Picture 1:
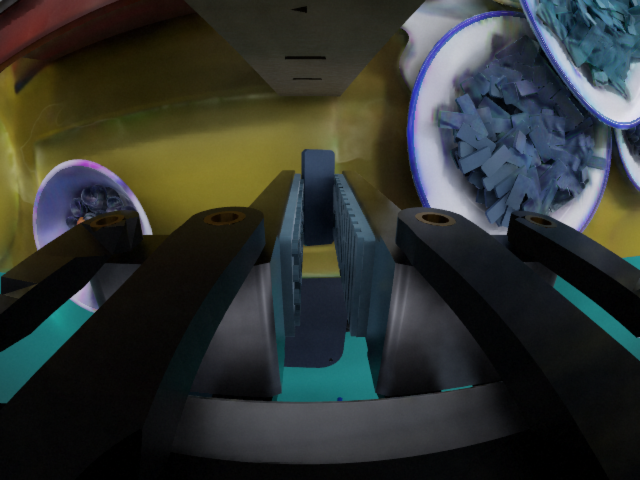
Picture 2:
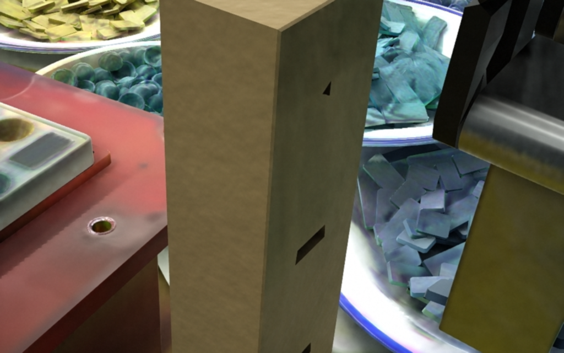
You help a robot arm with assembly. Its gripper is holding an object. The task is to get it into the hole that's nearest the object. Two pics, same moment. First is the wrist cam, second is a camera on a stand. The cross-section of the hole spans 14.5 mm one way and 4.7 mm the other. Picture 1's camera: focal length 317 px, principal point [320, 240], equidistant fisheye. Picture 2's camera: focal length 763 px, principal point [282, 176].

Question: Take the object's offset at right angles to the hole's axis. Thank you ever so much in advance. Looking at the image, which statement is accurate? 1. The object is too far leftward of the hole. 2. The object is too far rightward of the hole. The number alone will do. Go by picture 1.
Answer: 2
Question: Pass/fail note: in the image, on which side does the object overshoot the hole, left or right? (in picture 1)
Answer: Right
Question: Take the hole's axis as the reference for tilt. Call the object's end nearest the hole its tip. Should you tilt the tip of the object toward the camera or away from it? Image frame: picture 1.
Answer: toward
